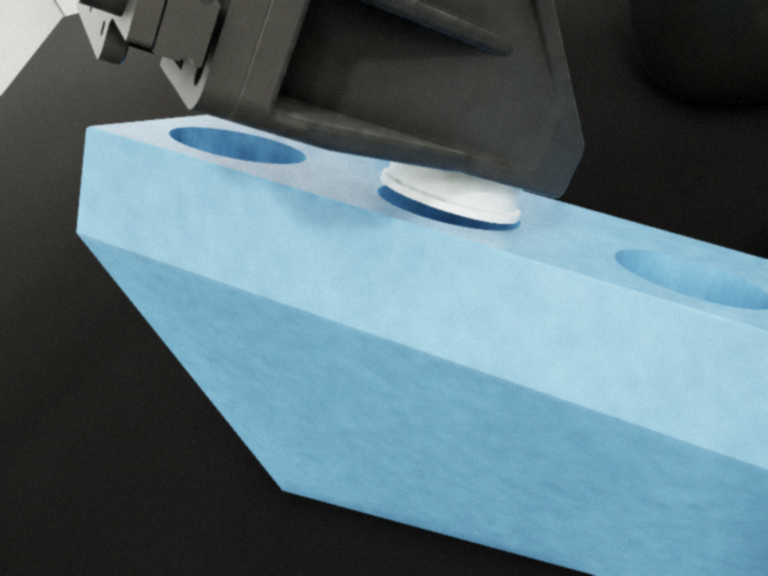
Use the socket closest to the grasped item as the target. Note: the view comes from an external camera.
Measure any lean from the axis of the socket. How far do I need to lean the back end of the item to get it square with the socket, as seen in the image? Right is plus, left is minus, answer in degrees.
-4°
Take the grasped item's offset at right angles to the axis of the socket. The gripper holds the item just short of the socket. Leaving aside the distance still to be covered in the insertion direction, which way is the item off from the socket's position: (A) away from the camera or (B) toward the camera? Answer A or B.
B
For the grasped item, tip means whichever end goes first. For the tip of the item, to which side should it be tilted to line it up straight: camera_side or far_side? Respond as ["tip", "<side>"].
["tip", "far_side"]
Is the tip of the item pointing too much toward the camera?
Yes
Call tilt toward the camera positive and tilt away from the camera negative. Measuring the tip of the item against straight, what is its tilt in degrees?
+2°
